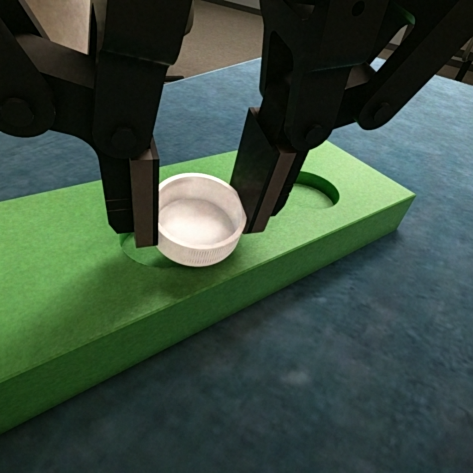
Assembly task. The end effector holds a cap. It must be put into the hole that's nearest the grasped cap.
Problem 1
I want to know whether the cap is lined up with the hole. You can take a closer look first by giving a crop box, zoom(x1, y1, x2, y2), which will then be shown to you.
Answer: zoom(70, 110, 330, 370)
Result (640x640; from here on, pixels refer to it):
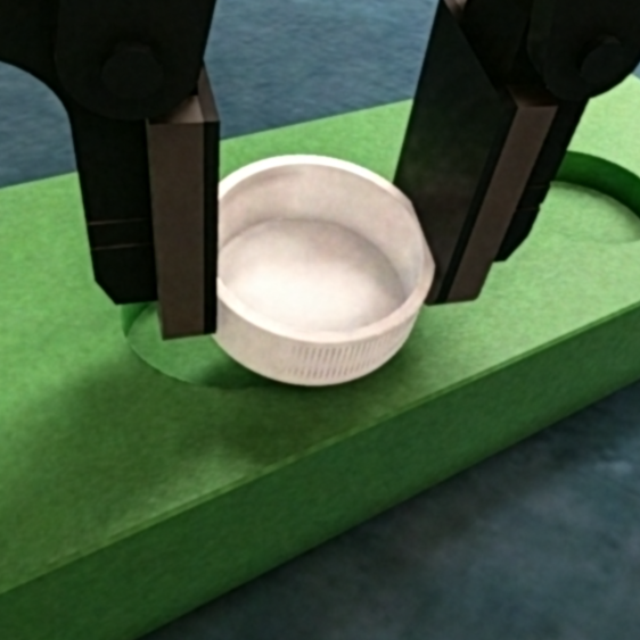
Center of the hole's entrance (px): [234, 308]
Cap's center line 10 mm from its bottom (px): [315, 256]
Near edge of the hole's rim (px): [227, 387]
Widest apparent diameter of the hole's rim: 223 px
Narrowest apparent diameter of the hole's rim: 145 px
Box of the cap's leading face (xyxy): [198, 218, 408, 390]
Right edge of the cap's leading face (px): [409, 306]
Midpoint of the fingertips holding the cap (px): [313, 240]
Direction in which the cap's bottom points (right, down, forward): [-0.21, 0.57, 0.79]
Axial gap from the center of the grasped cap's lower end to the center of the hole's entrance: 6.2 mm
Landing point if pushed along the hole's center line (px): [304, 329]
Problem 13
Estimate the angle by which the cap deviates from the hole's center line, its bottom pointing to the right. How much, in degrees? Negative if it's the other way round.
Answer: -3
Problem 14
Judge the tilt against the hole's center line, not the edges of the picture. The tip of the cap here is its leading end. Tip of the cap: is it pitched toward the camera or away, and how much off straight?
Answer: Away, 13°
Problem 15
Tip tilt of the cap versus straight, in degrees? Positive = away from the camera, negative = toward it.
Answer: +13°
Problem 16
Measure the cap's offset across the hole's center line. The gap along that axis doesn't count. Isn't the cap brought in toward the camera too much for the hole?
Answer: Yes
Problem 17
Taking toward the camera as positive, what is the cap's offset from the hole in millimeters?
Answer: 4.3 mm
